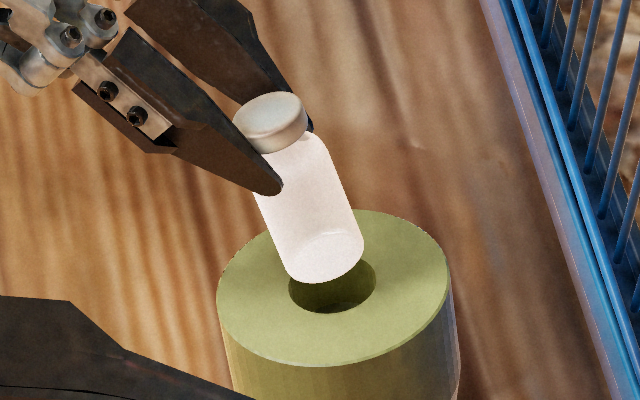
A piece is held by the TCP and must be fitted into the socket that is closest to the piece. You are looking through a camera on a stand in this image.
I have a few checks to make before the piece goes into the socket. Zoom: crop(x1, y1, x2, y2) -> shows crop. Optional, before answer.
crop(190, 10, 530, 350)
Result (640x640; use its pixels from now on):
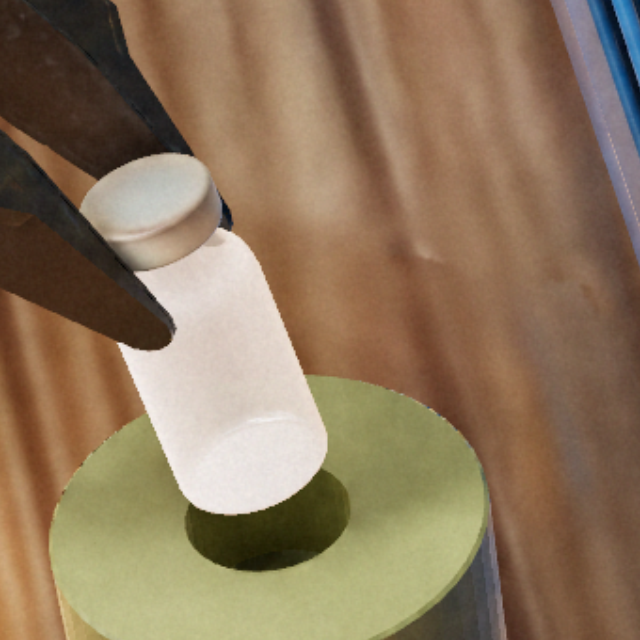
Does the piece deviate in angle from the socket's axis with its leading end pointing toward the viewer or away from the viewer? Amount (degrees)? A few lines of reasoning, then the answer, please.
If it were straight, the piece would be seen about 50° from end-on
It's seen about 54° from end-on
Its tail end leans 54 - 50 = 4° away from the viewer, so its leading end points toward the viewer
Final answer: Toward, 4 degrees
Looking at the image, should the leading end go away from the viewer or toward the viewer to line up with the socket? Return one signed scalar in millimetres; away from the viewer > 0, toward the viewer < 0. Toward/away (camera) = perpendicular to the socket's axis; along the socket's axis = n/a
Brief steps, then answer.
Leading end at [256, 467], socket at [267, 514]
Gap along the axis ≈ 5.6 mm
Pushed straight in, it lands at [261, 495]
Its miss has a component of 19.7 px away from the viewer
Scale that way ≈ 4.42 px/mm
Offset = 19.7 / 4.42 = 4.5 mm
Final answer: -4.5
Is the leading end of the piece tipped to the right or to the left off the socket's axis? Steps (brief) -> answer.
Leading end at [256, 467]
50 mm back along its center line: [147, 203]
If it were straight, that would be at [211, 200]
The difference has a component of 64.5 px to the left
At about 7.1 px/mm, that's 64.5 / 7.1 = 9.1 mm
Its tail end leans asin(9.1 / 50) = 10° that way, so its leading end points to the right
Final answer: Right
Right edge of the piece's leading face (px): [329, 443]
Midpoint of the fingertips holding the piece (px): [197, 290]
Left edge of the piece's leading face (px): [183, 491]
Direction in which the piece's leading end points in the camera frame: [0.31, 0.76, 0.57]
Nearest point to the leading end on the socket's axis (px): [262, 486]
